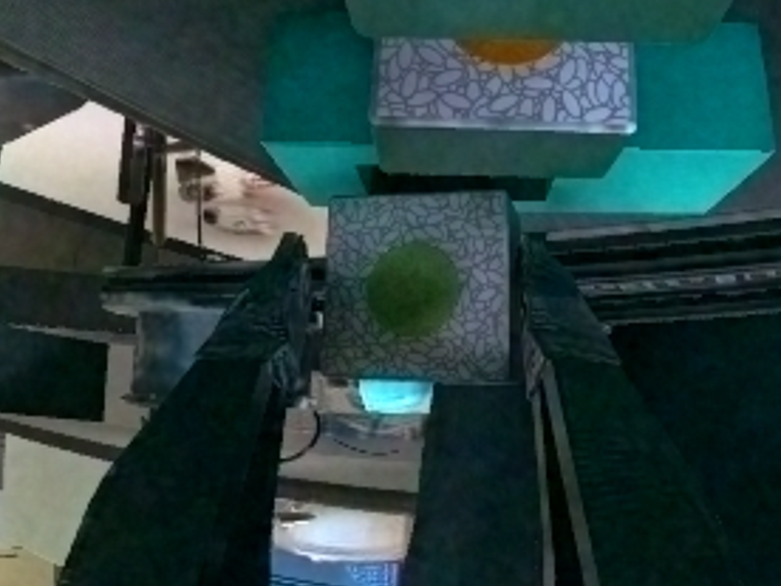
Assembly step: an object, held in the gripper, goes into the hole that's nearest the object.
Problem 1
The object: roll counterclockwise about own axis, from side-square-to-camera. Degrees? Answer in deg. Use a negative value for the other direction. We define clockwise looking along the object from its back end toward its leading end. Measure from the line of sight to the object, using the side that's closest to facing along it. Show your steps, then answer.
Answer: Across its leading end, its midline runs from [345, 207] to [514, 201]
Square to the camera, that would run from [340, 202] to [514, 207]
So it's rolled about 14° counterclockwise
Answer: +14

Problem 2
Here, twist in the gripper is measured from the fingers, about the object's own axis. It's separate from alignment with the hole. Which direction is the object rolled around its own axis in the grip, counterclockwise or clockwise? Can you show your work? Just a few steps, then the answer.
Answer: Across its leading end, its midline runs from [345, 207] to [514, 201]
Square in the fingers, that would run from [340, 202] to [514, 206]
So it's rolled about 13° counterclockwise
Answer: Counterclockwise

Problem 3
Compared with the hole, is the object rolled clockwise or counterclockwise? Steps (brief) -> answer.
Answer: Across its leading end, its midline runs from [345, 207] to [514, 201]
Matched to the hole, that would run from [341, 203] to [515, 206]
So it's rolled about 11° counterclockwise
Answer: Counterclockwise

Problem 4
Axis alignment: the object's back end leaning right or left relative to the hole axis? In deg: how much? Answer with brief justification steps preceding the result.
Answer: Leading end at [427, 204]
30 mm back along its center line: [423, 348]
If it were straight, that would be at [422, 348]
The difference has a component of 1.3 px right
At about 4.97 px/mm, that's 1.3 / 4.97 = 0.3 mm
Its back end leans asin(0.3 / 30) = 1° that way, so its leading end points left
Answer: Right, 1°

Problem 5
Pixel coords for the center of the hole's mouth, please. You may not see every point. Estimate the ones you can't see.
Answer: [456, 184]

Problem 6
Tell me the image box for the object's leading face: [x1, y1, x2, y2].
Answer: [328, 188, 520, 218]

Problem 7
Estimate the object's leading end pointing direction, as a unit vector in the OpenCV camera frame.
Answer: [0.02, -0.95, 0.31]

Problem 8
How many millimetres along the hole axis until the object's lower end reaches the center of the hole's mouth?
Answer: 3.6 mm

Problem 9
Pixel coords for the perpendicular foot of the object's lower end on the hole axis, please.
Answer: [456, 200]

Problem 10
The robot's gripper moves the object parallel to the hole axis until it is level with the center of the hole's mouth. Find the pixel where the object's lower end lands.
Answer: [428, 188]
